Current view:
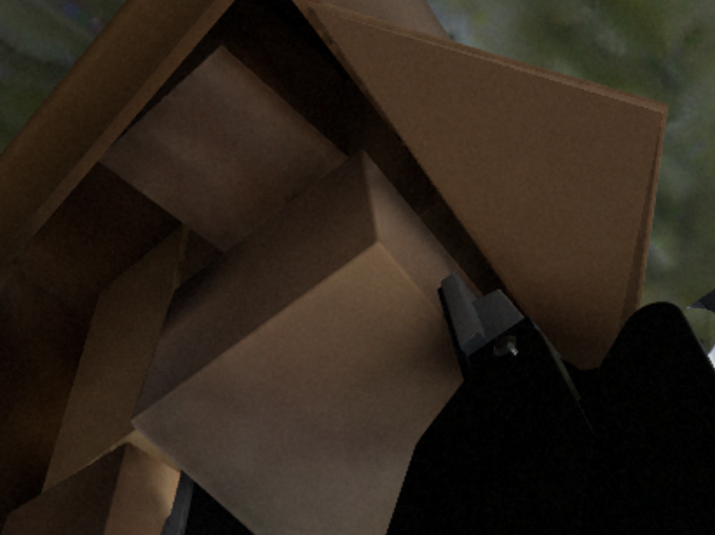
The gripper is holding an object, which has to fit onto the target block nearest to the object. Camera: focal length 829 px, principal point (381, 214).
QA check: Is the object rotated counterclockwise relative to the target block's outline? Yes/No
No
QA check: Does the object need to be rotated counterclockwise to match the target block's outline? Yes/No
Yes
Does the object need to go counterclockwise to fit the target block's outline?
Yes
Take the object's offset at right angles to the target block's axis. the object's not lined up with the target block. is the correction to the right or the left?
to the left
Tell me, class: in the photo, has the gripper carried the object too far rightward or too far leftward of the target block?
It has carried it too far rightward.
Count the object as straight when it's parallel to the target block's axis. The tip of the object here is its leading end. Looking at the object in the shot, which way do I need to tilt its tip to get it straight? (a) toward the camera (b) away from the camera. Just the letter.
a
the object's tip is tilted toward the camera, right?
no
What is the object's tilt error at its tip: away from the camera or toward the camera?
The tip is off by 14° away from the camera.
